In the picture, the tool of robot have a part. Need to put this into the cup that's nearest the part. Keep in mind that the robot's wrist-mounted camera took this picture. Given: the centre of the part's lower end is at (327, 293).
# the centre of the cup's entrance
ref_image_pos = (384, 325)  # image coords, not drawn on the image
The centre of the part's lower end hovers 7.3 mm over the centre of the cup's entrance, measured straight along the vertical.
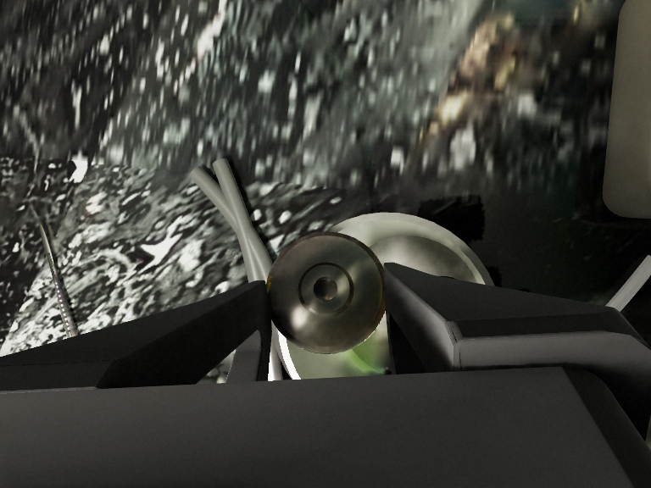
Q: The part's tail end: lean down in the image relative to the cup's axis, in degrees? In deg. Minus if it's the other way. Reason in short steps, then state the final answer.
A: Leading end at (327, 293)
10 mm back along its center line: (324, 286)
If it were straight, that would be at (316, 296)
The difference has a component of 9.9 px up in the image
At about 4.16 px/mm, that's 9.9 / 4.16 = 2.4 mm
Its tail end leans asin(2.4 / 10) = 14° that way, so its leading end points down in the image
Answer: -14
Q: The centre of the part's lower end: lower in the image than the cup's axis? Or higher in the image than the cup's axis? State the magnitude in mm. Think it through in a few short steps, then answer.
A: Leading end at (327, 293), cup at (384, 325)
Gap along the axis ≈ 7.3 mm
Pushed straight in, it lands at (334, 291)
Its miss has a component of 32.4 px up in the image
Scale that way ≈ 3.74 px/mm
Offset = 32.4 / 3.74 = 8.7 mm
Answer: higher, 8.7 mm
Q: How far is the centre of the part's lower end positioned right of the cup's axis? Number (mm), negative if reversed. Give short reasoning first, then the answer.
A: Leading end at (327, 293), cup at (384, 325)
Gap along the axis ≈ 7.3 mm
Pushed straight in, it lands at (334, 291)
Its miss has a component of 50.3 px left
Scale that way ≈ 3.67 px/mm
Offset = 50.3 / 3.67 = 13.7 mm
Answer: -13.7
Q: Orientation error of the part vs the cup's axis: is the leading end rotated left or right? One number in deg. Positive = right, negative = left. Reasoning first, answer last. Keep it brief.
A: Leading end at (327, 293)
10 mm back along its center line: (324, 286)
If it were straight, that would be at (316, 296)
The difference has a component of 6.9 px right
At about 4.01 px/mm, that's 6.9 / 4.01 = 1.7 mm
Its tail end leans asin(1.7 / 10) = 10° that way, so its leading end points left
Answer: -10
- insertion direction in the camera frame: [0.26, 0.03, 0.97]
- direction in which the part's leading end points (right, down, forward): [0.08, 0.26, 0.96]
